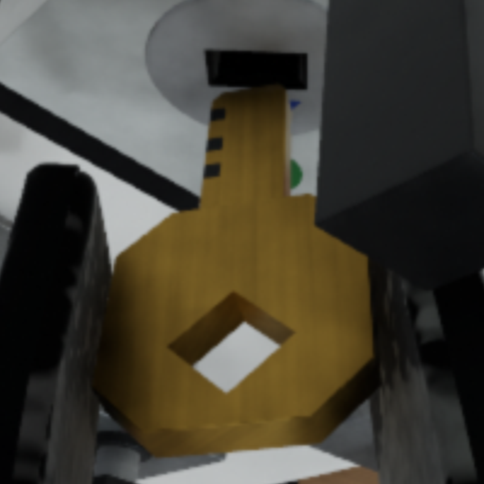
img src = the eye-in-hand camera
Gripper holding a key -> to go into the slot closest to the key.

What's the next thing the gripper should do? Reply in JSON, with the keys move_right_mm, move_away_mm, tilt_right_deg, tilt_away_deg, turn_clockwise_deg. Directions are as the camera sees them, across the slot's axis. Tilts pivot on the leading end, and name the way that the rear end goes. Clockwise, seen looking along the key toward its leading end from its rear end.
{"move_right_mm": 0.2, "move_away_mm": -2.8, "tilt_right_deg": -2, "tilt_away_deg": 15, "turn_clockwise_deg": 11}

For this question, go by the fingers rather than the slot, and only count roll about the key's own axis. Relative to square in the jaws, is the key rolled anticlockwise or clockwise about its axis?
Anticlockwise

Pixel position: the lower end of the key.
[252, 93]

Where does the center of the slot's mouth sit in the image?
[256, 70]

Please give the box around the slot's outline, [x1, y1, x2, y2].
[209, 52, 302, 86]

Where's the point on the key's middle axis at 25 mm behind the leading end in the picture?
[244, 223]

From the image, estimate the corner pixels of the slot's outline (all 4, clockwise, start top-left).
[209, 52], [302, 56], [302, 86], [213, 82]

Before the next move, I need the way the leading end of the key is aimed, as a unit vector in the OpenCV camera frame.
[0.03, -0.64, 0.76]

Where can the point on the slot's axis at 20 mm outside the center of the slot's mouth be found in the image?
[241, 196]

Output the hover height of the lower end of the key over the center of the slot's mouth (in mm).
1.8

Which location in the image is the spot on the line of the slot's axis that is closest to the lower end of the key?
[255, 80]

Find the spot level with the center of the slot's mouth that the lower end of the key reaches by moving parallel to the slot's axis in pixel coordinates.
[253, 83]

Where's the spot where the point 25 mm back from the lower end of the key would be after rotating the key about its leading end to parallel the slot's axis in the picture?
[232, 256]
